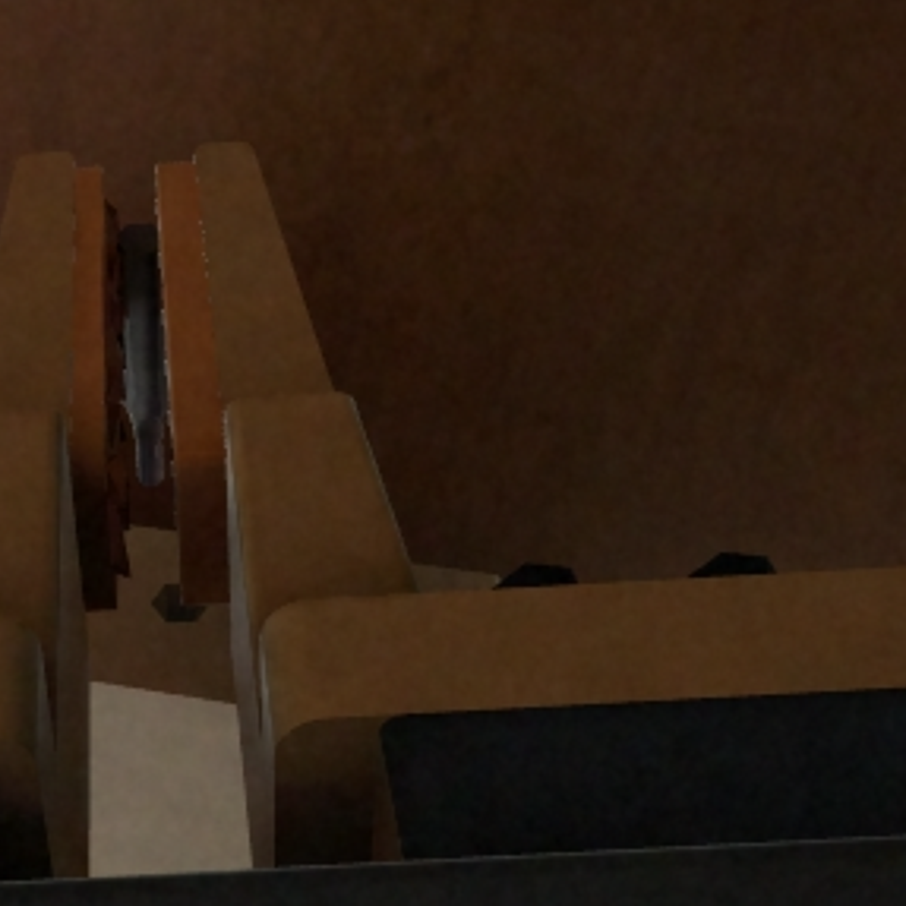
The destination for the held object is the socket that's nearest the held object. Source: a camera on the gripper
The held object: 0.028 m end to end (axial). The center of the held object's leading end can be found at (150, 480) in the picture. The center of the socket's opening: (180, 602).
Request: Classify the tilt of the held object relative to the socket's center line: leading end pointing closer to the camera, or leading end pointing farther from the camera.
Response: farther
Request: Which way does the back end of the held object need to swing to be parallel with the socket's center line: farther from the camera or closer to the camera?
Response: farther
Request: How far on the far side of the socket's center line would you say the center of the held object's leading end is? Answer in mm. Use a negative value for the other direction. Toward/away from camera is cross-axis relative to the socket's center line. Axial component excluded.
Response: 1
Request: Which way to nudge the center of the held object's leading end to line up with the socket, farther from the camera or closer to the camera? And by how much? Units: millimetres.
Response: closer, 1 mm
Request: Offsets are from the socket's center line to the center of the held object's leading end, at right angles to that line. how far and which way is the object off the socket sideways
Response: 2 mm left
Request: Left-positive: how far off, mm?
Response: 2 mm
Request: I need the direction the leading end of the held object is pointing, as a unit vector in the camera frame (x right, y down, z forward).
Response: [0.04, 0.70, 0.71]
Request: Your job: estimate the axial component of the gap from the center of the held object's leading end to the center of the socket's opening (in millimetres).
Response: 15 mm
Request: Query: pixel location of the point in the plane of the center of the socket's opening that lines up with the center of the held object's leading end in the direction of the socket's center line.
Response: (159, 599)
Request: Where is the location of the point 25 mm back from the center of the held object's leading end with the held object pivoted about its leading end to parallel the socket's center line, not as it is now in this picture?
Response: (134, 243)
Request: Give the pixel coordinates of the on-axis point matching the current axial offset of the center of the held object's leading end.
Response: (173, 483)
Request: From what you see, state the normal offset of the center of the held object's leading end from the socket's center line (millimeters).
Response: 2 mm
